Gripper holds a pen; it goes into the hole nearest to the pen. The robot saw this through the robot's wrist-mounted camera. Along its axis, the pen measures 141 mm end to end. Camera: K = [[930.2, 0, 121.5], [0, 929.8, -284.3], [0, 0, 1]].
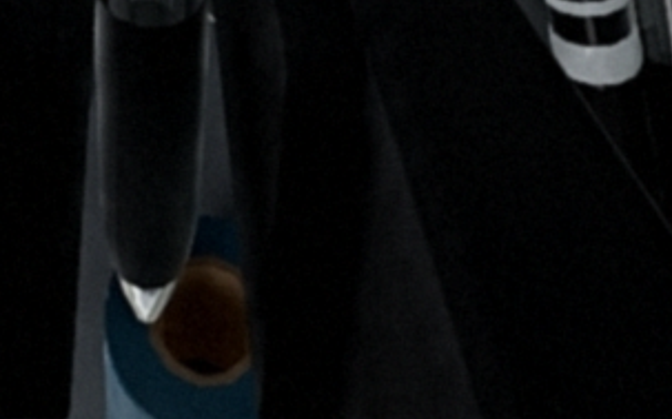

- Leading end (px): (147, 313)
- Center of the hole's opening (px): (206, 317)
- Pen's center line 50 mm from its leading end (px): (151, 36)
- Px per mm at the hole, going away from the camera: 8.8
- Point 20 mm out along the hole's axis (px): (214, 237)
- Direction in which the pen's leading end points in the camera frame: [0.01, 0.86, 0.51]
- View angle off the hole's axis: 22 deg
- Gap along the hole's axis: 1.6 mm
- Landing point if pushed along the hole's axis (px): (147, 319)

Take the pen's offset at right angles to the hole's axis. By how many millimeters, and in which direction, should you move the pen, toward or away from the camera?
1.0 mm away from the camera

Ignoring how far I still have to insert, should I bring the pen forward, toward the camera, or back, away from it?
I should bring it back.

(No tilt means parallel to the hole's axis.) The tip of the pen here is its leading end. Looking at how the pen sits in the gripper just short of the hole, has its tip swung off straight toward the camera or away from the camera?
Its tip has swung 4° toward the camera.

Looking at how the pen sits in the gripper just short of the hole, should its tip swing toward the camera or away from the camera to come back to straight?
Its tip should swing 4° away from the camera.
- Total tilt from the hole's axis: 4 deg
